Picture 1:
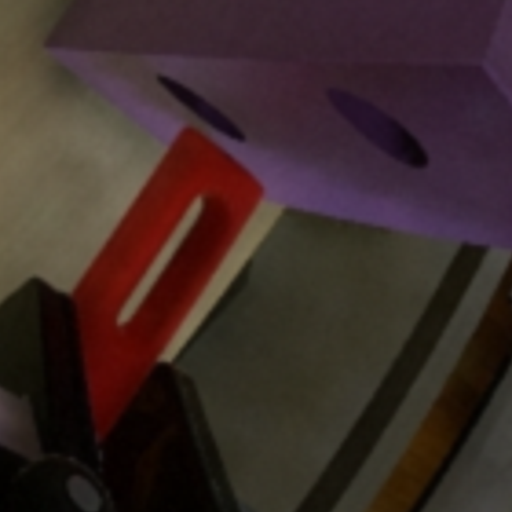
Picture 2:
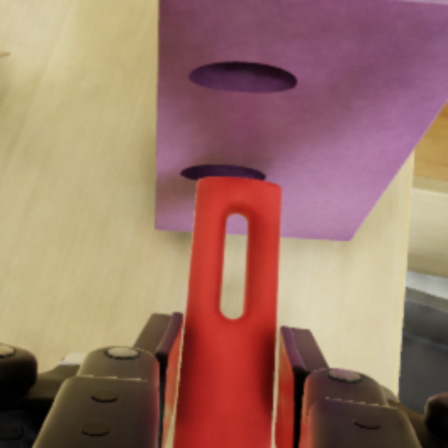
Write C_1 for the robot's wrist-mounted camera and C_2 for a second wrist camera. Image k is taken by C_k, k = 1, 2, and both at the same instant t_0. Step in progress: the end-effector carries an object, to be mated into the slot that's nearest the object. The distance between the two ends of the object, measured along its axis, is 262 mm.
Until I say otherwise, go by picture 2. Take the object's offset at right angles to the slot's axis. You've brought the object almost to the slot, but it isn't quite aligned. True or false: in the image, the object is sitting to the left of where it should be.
False
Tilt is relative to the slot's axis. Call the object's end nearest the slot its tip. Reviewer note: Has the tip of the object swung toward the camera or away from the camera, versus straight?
The tip has swung 2° toward the camera.
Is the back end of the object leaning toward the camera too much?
No
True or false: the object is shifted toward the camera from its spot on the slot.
True
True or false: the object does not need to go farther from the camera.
False
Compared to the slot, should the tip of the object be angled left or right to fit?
Left.
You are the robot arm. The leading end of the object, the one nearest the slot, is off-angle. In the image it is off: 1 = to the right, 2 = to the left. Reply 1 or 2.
1
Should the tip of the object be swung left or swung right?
It should be swung left.
